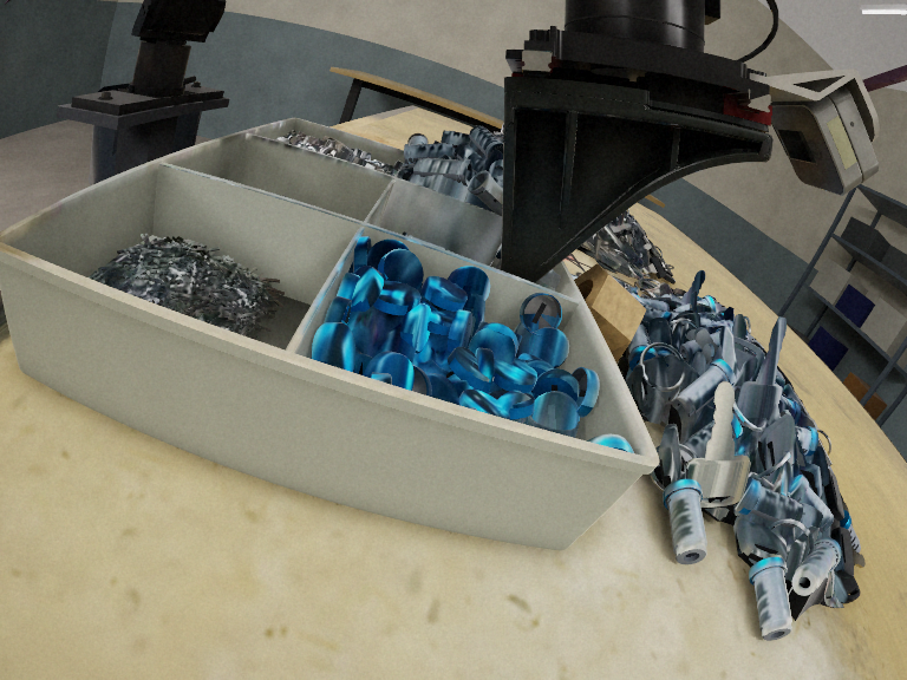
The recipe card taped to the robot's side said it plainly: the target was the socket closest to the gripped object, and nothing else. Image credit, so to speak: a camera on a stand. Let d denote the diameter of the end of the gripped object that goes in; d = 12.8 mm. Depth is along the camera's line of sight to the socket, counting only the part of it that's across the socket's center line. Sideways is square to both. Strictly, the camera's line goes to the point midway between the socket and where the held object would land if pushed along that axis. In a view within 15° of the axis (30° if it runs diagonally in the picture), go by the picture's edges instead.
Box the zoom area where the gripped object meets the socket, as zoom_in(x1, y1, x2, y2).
zoom_in(480, 200, 620, 340)
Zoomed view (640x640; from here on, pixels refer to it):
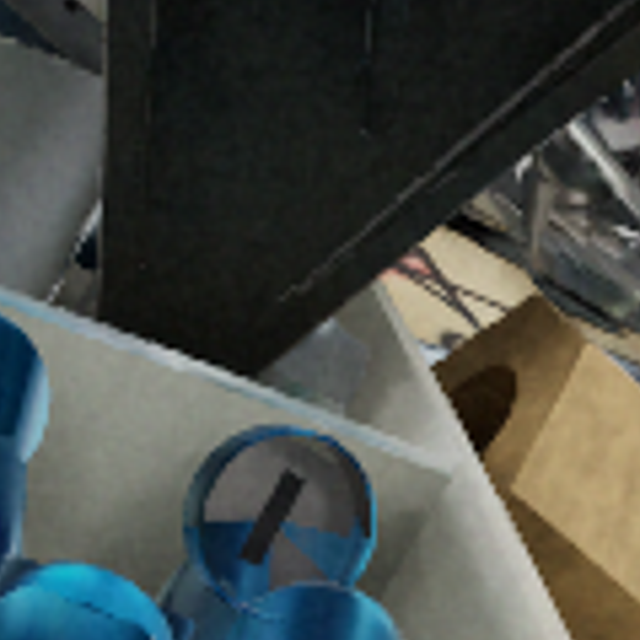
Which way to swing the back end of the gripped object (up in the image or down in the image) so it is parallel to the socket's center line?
up
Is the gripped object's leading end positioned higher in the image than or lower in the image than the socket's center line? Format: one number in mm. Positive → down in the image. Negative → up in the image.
5.6
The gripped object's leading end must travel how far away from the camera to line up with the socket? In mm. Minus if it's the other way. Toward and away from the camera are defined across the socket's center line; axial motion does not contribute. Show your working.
Leading end at (341, 397), socket at (463, 425)
Gap along the axis ≈ 11.3 mm
Pushed straight in, it lands at (422, 463)
Its miss has a component of 7.9 px farther from the camera
Scale that way ≈ 4.2 px/mm
Offset = 7.9 / 4.2 = 1.9 mm
Answer: -1.9
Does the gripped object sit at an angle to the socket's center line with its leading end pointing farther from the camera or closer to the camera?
closer
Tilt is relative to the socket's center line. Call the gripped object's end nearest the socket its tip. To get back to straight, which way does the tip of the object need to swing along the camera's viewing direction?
Away from the camera
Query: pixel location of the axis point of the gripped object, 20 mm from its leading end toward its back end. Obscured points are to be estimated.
(164, 299)
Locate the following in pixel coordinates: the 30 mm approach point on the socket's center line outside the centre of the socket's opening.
(240, 241)
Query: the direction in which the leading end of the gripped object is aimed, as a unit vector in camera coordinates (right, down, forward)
[0.89, 0.46, 0.05]
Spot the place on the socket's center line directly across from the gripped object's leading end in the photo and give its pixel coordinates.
(382, 357)
